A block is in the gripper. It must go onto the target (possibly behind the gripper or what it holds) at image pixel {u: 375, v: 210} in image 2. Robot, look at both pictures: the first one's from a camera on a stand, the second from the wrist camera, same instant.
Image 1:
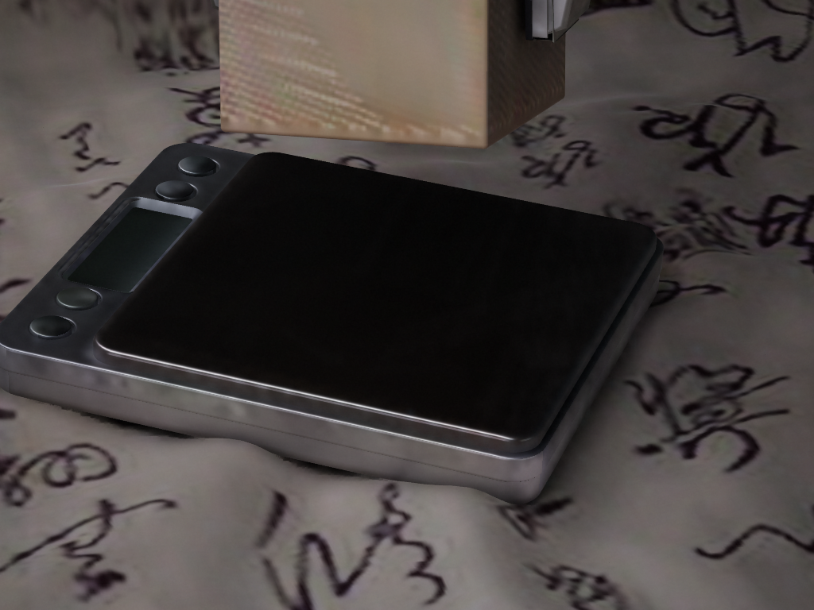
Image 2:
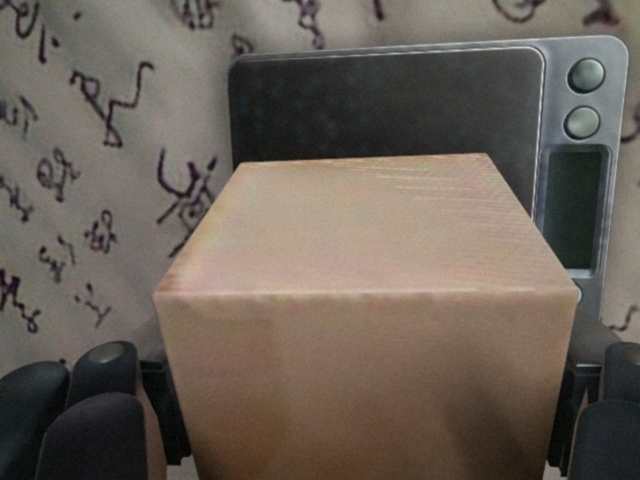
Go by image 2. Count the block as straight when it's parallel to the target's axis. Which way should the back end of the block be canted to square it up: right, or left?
It should be canted left.
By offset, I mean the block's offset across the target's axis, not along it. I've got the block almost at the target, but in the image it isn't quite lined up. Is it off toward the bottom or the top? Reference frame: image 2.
bottom
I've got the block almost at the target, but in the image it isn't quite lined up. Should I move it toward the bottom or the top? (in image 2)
top
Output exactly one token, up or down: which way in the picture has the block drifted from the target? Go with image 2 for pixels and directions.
down
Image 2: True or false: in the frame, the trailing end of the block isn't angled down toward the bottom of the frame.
False
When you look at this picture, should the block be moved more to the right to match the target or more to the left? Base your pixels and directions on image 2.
left
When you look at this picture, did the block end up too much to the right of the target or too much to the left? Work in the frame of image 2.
right
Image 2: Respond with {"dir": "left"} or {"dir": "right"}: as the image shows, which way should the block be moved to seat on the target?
{"dir": "left"}
